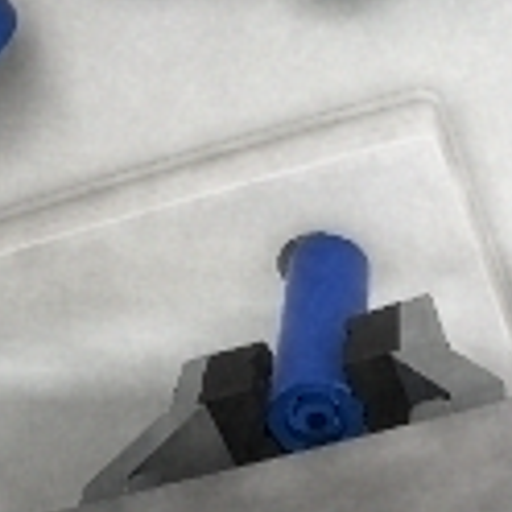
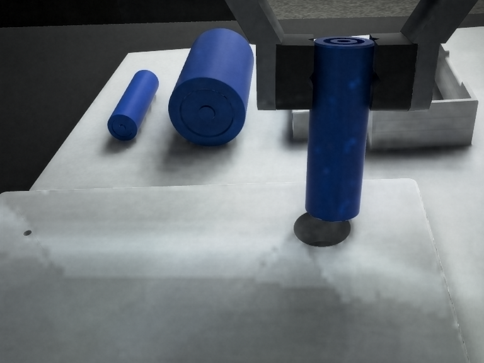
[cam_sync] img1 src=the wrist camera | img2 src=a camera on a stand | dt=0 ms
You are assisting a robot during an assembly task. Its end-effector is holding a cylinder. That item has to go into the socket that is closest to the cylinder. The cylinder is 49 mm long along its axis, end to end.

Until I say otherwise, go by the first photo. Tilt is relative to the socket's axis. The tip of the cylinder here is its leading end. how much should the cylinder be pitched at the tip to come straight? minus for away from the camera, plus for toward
+12°
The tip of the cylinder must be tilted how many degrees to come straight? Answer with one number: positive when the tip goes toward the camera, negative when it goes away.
+12°
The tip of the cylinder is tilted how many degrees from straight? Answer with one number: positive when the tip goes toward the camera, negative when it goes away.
-12°
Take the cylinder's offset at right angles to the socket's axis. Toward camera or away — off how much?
3.4 mm toward the camera.
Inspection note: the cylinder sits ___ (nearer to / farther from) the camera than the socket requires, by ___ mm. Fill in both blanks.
Nearer to, 3.4 mm
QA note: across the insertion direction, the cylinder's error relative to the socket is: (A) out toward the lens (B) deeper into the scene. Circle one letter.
A
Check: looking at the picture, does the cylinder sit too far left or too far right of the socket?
Too far right
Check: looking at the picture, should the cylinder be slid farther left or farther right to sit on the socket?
Farther left
